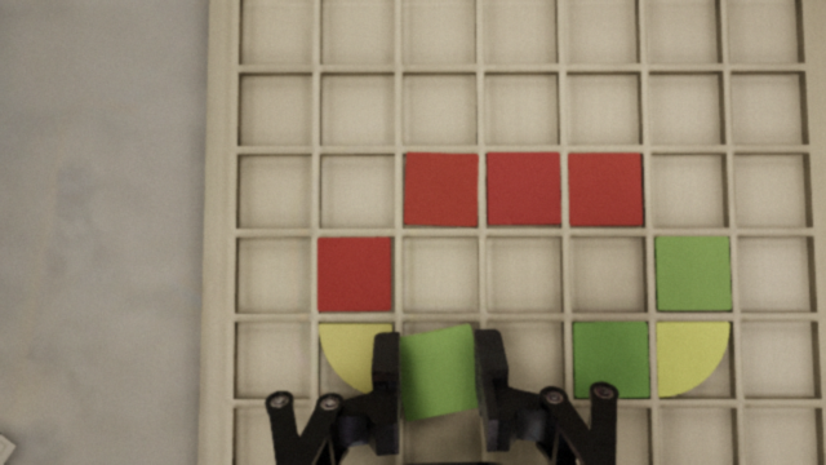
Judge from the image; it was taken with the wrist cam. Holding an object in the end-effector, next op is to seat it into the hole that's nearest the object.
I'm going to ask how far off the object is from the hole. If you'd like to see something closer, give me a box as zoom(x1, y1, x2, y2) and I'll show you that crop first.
zoom(340, 300, 500, 460)
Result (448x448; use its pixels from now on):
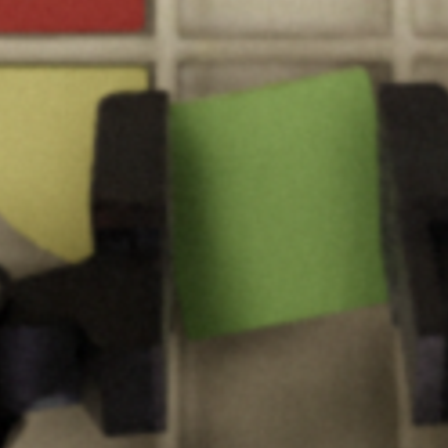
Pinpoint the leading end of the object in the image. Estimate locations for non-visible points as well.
[276, 198]
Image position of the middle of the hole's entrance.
[285, 169]
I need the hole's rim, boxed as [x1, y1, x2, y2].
[177, 59, 395, 279]
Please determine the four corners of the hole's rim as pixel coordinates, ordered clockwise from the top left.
[177, 60], [393, 59], [395, 279], [177, 279]
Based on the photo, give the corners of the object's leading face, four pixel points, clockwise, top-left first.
[143, 109], [364, 64], [410, 288], [188, 333]
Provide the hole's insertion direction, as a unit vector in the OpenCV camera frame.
[0.00, 0.06, 1.00]
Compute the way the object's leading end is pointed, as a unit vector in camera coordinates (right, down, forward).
[0.01, 0.04, 1.00]
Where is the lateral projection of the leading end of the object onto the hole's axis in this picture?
[292, 190]
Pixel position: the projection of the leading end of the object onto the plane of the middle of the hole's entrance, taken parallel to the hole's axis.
[271, 176]
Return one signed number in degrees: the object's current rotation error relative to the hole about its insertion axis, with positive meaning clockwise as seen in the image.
-11.2
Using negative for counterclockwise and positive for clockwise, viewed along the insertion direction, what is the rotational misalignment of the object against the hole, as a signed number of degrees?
-11.2°
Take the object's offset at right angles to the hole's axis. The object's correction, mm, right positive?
1.8 mm
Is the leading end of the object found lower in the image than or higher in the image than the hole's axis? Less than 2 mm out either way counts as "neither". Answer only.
neither
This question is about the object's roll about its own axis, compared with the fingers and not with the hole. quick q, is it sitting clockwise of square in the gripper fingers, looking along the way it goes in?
no
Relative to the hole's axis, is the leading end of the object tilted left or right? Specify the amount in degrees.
Right, 0.2°
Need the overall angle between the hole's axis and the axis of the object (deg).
1.4°
